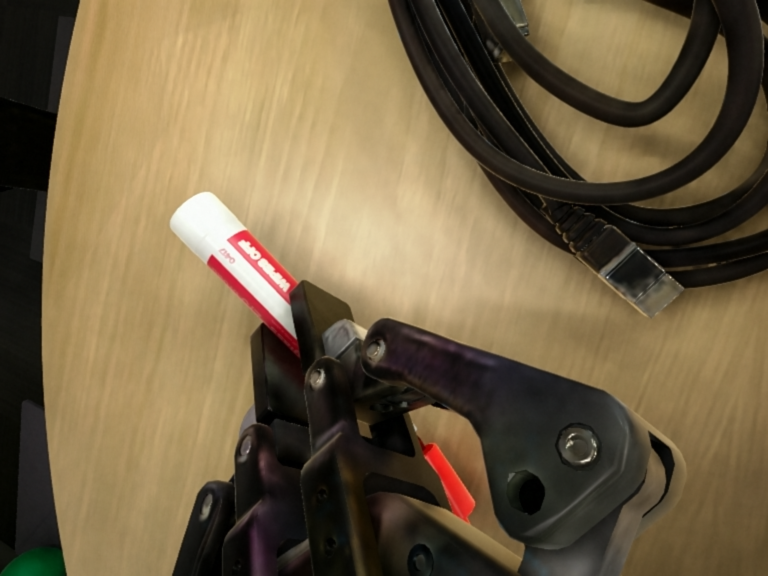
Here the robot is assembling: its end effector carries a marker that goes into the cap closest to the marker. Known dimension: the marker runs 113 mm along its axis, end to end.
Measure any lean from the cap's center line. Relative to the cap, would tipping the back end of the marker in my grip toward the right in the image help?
Yes
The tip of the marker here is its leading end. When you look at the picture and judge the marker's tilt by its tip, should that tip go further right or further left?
The tip should go further left.
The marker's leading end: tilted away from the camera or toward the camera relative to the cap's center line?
away
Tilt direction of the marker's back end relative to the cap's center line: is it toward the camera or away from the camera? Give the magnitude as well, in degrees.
toward, 8.1°
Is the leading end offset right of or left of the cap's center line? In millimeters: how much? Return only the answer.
right, 3.1 mm
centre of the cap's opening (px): (416, 455)
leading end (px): (423, 449)
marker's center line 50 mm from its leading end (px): (321, 344)
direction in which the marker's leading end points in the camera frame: [0.70, 0.72, 0.03]
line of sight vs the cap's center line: 78.6°
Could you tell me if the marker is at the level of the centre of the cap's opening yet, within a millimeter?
yes
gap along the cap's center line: 0.8 mm
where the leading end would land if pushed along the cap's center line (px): (424, 451)
